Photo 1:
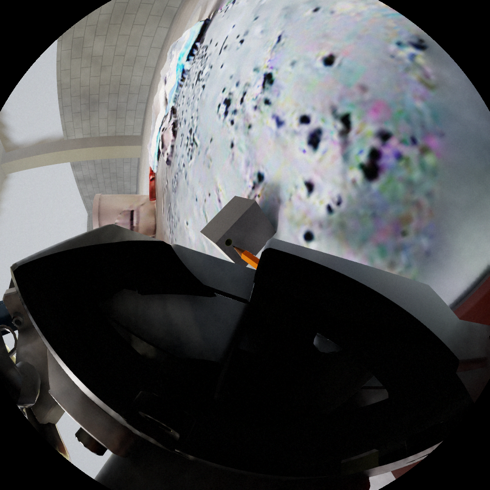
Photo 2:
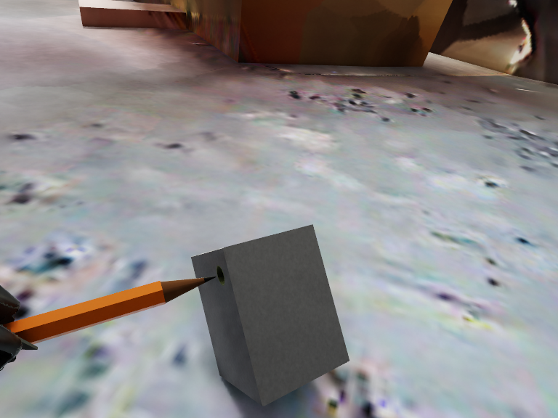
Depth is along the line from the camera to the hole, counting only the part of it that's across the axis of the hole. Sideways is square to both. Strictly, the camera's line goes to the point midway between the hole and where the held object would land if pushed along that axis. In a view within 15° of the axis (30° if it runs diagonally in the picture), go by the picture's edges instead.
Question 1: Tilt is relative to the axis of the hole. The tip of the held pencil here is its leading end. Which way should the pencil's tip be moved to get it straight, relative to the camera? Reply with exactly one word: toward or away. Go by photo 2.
away
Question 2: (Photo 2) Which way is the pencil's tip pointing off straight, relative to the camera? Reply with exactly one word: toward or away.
toward
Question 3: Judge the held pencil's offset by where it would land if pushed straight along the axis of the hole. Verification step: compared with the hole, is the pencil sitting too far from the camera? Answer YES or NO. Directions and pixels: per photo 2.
YES
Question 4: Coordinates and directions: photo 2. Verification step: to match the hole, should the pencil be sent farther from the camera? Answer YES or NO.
NO
